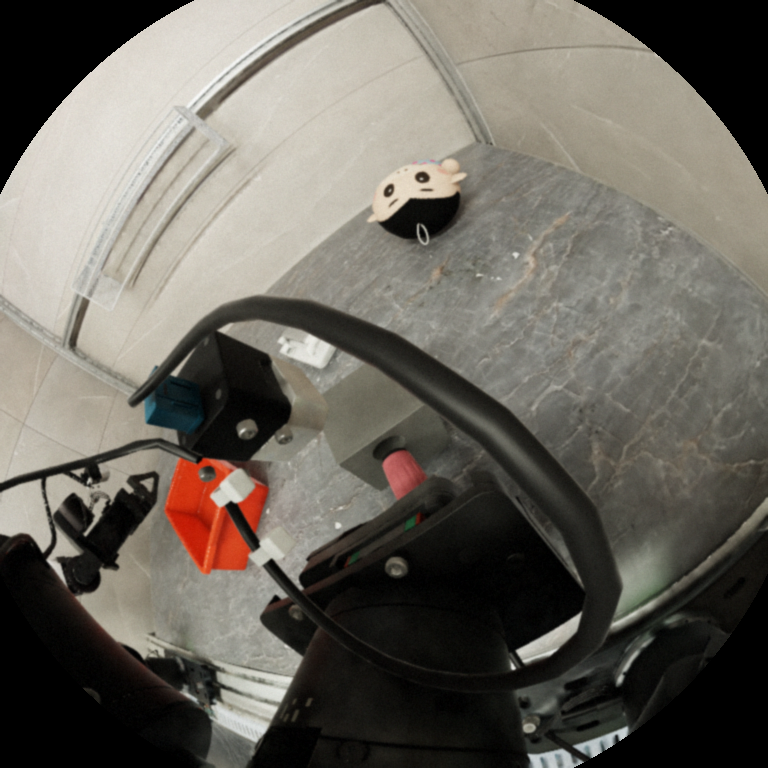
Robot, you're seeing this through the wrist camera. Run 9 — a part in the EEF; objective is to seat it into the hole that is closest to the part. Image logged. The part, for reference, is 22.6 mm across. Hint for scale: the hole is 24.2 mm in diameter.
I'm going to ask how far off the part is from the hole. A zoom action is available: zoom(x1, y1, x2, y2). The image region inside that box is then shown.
zoom(340, 400, 440, 500)
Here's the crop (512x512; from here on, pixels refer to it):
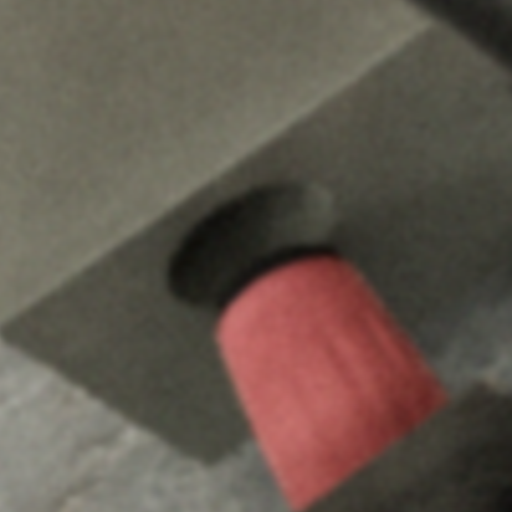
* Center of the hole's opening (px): [251, 246]
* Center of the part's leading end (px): [272, 280]
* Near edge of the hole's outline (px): [225, 202]
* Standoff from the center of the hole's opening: 5.9 mm
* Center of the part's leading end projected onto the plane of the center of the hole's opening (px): [252, 247]

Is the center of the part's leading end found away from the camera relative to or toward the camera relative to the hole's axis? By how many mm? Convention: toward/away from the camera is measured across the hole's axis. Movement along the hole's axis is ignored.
0.4 mm away

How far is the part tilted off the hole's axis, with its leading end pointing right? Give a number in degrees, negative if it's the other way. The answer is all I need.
2
